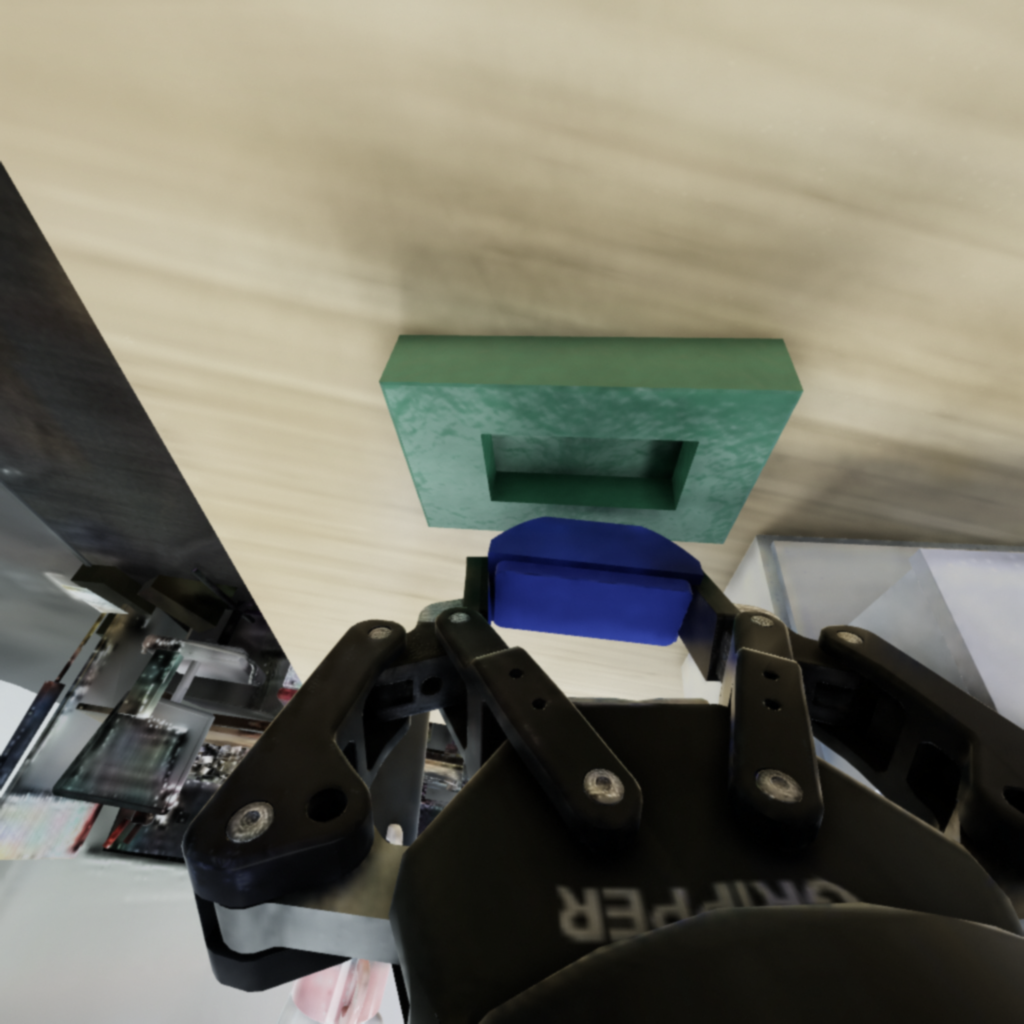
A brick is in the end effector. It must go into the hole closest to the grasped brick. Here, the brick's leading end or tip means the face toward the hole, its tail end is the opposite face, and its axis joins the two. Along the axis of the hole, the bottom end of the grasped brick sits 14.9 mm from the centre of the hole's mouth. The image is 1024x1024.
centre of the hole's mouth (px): (583, 474)
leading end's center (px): (586, 556)
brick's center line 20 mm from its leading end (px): (587, 600)
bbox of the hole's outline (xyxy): [480, 433, 699, 510]
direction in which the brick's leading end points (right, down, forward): [0.10, -0.62, 0.78]
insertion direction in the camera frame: [0.11, -0.79, 0.60]
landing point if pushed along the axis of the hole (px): (586, 522)
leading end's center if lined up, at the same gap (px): (582, 510)
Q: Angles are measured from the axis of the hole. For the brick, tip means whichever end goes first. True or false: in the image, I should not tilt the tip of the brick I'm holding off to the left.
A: True
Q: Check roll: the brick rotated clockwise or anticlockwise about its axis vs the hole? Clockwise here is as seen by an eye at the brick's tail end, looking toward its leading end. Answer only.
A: clockwise
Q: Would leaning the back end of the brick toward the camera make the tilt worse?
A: Yes
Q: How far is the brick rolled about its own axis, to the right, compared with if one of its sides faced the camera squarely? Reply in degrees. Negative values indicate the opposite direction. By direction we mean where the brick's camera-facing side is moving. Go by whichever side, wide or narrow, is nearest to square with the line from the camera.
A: 9
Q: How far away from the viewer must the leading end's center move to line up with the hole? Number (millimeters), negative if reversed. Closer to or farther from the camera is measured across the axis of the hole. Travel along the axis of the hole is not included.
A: -26
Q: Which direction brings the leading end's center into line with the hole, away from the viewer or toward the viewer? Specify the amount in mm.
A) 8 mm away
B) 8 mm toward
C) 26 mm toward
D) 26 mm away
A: C
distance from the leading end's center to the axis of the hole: 26 mm
